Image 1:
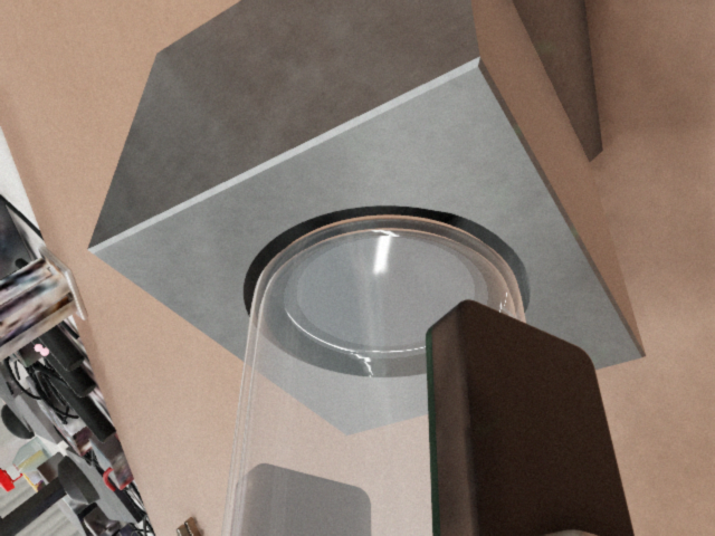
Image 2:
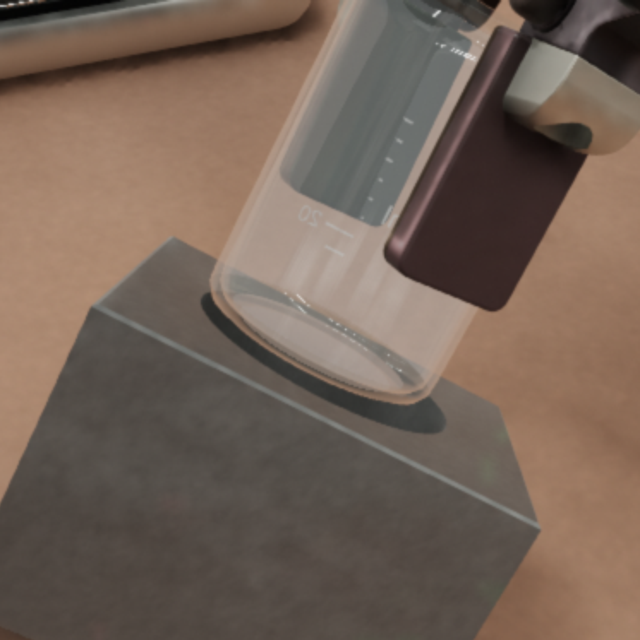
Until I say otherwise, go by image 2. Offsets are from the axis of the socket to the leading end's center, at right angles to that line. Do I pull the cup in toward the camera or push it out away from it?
Pull it in toward the camera, 1.3 mm.
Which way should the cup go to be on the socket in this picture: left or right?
right
